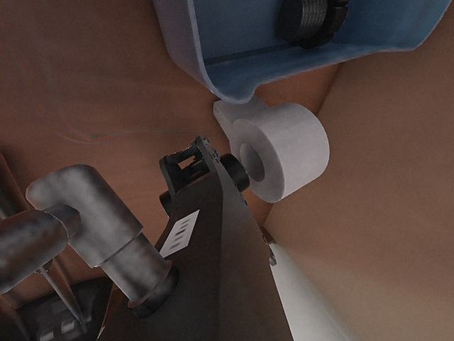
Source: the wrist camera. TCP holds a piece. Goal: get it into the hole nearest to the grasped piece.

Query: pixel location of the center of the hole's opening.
(251, 163)
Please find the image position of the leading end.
(236, 170)
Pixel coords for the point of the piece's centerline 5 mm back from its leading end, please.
(232, 173)
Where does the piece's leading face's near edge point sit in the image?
(243, 167)
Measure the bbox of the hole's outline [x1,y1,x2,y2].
[239, 143, 264, 182]
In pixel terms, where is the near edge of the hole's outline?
(260, 158)
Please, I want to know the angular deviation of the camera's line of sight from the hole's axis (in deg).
64.2 deg
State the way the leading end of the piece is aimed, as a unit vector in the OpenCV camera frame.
[0.80, -0.52, 0.30]
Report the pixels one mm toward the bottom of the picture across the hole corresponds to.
0.9
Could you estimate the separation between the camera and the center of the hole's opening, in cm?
16.6 cm
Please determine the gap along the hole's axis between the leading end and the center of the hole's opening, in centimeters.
1.8 cm
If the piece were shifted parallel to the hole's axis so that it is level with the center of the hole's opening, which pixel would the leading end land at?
(250, 163)
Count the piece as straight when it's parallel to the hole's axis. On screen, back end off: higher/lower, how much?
Lower, 7.4°
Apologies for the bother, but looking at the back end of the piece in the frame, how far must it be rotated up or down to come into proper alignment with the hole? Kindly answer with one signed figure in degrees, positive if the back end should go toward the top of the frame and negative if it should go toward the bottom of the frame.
+7.4°
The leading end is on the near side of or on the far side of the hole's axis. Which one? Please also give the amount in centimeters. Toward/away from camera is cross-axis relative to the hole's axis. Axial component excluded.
Unclear from this view: somewhere between 0.0 cm and 1.0 cm to the far side. I'd look again from closer, or from another side.
